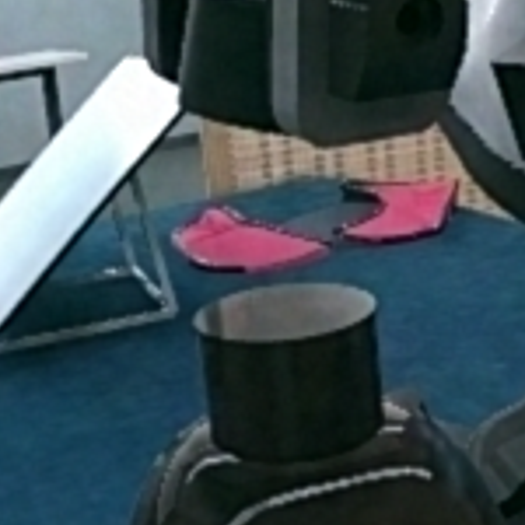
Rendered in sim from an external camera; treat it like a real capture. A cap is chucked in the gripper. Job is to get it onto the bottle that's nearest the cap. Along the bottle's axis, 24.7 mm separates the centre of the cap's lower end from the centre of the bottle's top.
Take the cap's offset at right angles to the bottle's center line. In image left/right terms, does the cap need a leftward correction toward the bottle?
Yes
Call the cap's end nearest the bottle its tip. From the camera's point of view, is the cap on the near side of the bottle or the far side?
The far side.
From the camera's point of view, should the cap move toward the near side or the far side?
Toward the near side.
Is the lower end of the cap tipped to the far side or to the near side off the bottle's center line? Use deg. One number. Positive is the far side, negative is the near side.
2
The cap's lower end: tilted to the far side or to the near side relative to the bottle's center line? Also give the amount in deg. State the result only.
2° to the far side
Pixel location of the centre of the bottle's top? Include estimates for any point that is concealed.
(284, 309)
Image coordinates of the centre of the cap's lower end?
(281, 117)
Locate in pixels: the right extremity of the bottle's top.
(375, 298)
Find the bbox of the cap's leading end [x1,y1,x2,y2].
[175, 96, 388, 143]
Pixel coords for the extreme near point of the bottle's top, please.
(287, 339)
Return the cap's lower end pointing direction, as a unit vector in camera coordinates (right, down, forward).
[-0.17, 0.95, 0.27]
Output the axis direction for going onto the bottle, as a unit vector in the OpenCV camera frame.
[0.09, 0.96, 0.27]
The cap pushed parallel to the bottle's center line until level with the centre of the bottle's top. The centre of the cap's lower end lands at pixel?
(301, 299)
